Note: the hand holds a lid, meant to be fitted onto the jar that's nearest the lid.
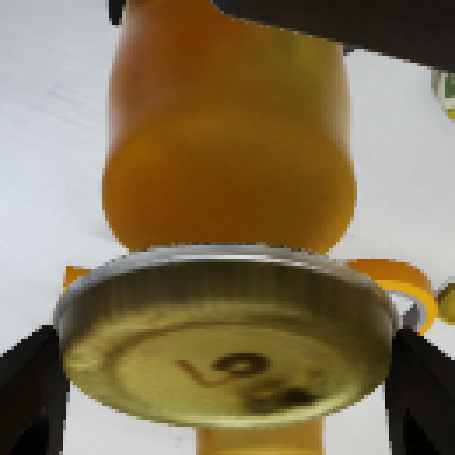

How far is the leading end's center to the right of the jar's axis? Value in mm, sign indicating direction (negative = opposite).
-0.5

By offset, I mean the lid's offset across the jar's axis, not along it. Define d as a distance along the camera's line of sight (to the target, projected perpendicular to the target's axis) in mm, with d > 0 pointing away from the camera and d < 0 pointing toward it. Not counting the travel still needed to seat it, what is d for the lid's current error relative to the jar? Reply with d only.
-2.2

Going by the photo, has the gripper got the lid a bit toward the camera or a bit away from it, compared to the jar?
A bit toward the camera, 2.2 mm.

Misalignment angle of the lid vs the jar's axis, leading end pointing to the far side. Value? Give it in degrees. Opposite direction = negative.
-4.0

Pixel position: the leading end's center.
[226, 331]

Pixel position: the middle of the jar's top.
[228, 221]

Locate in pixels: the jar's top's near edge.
[228, 131]

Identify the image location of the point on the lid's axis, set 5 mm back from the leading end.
[225, 358]

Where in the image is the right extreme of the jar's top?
[350, 221]

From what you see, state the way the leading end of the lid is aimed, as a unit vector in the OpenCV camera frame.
[0.00, -0.76, 0.65]

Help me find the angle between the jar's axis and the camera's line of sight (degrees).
50.4

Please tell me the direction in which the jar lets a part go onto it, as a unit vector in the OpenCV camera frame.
[-0.01, -0.71, 0.70]

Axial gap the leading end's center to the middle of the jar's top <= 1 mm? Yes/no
no

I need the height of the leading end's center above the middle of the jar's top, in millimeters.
26.3

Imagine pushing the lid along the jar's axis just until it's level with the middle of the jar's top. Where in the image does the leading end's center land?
[226, 214]

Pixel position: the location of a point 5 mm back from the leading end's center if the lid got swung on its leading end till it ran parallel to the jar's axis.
[226, 357]

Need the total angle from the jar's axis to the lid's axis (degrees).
4.0
